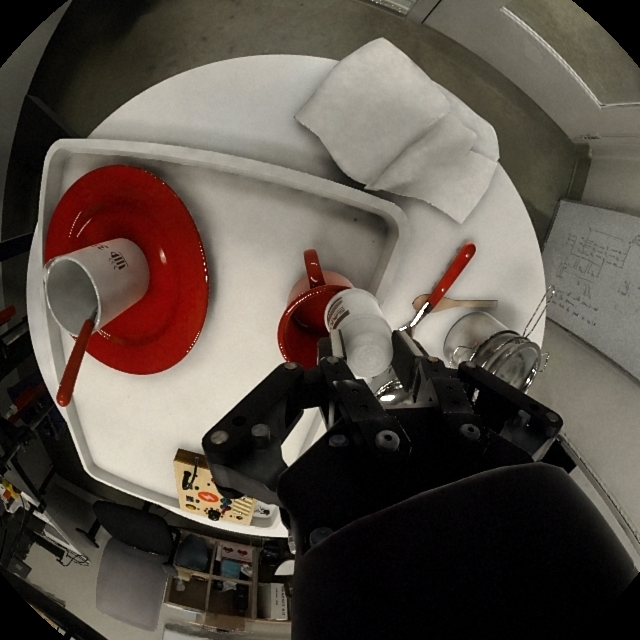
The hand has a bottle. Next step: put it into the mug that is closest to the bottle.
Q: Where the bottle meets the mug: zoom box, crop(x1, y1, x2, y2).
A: crop(180, 150, 440, 410)
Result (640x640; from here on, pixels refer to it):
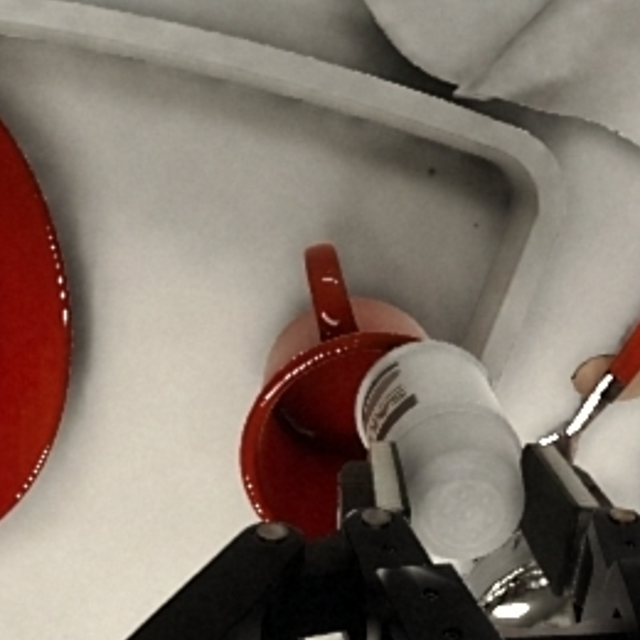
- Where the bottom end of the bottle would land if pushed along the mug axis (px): [421, 398]

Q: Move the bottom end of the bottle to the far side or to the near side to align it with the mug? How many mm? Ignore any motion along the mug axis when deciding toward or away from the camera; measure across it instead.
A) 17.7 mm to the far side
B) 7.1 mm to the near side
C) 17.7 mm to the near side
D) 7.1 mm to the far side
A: A
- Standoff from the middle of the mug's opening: 8.8 mm
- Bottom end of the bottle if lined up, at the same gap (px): [376, 475]
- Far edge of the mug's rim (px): [404, 554]

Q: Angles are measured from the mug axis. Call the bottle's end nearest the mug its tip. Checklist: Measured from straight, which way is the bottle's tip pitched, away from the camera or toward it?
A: The tip is pitched 3.5° away from the camera.

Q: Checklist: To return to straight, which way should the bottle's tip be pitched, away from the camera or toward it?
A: The tip should be pitched 3.5° toward the camera.
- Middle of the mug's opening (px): [374, 463]
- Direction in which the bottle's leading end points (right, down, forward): [-0.03, -0.35, 0.93]
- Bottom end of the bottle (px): [426, 409]

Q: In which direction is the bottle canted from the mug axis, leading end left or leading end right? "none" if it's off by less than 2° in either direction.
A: none

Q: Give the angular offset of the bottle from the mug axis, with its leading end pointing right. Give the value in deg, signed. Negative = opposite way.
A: 1.0
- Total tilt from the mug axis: 3.6°
